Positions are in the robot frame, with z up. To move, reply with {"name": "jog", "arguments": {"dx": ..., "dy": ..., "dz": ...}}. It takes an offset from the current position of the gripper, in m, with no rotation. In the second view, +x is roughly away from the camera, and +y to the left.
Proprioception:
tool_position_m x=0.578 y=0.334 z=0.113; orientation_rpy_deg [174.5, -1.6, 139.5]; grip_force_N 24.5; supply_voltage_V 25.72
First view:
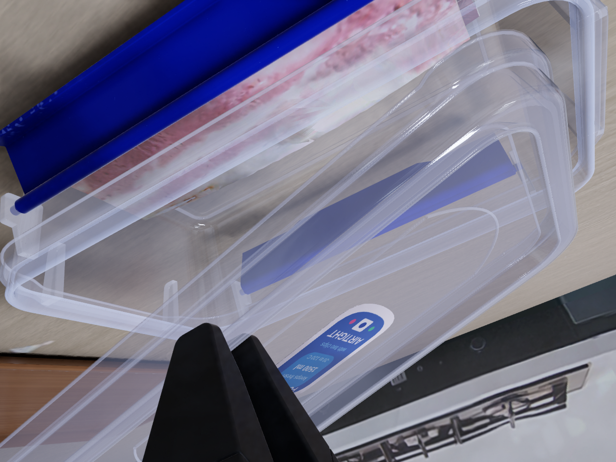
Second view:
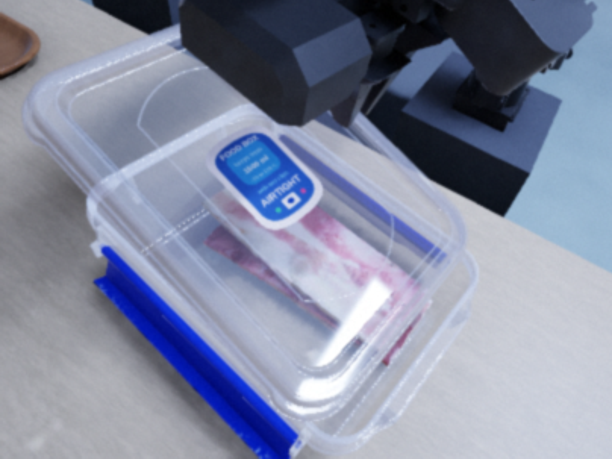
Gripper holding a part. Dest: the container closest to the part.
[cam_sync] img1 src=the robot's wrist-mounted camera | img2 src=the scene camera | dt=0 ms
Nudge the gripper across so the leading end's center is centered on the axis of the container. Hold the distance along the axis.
{"name": "jog", "arguments": {"dx": -0.010, "dy": -0.012, "dz": 0.000}}
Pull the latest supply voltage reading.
25.72 V
